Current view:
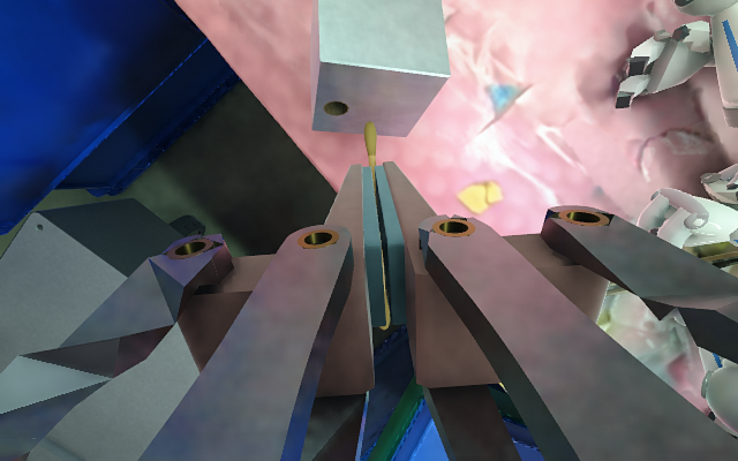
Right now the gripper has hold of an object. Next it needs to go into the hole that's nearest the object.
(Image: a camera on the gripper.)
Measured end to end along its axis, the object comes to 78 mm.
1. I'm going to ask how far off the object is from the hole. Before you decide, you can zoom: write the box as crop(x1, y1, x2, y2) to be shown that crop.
crop(270, 60, 430, 220)
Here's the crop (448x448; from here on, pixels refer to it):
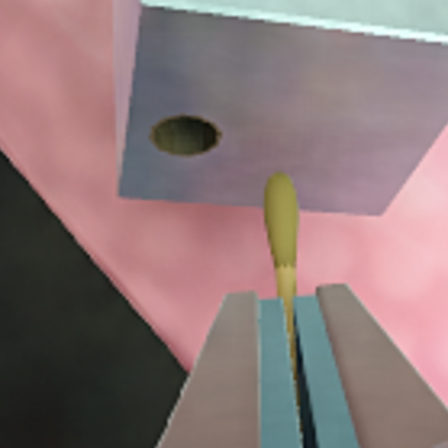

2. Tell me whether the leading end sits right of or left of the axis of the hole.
right

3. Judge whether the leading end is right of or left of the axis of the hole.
right

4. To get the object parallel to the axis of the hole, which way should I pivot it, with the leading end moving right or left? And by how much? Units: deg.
0.8° right

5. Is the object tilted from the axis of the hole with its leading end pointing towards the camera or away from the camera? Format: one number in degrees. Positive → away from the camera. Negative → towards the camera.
-7.1

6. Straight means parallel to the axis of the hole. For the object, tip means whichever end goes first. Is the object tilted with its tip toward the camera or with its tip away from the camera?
It's tilted 7.1° with its tip toward the camera.

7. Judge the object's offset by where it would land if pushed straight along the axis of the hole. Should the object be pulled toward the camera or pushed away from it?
pulled

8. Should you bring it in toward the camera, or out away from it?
In toward the camera

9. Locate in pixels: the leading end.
(278, 173)

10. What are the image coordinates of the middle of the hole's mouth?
(185, 136)

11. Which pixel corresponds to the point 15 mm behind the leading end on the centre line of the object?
(286, 281)

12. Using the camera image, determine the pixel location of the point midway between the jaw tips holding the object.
(292, 374)

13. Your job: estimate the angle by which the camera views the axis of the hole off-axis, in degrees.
56.7

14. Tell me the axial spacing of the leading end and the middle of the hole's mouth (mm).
4

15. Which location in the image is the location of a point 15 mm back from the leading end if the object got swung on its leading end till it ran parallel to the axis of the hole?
(284, 276)

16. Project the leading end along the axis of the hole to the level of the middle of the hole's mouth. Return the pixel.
(276, 149)
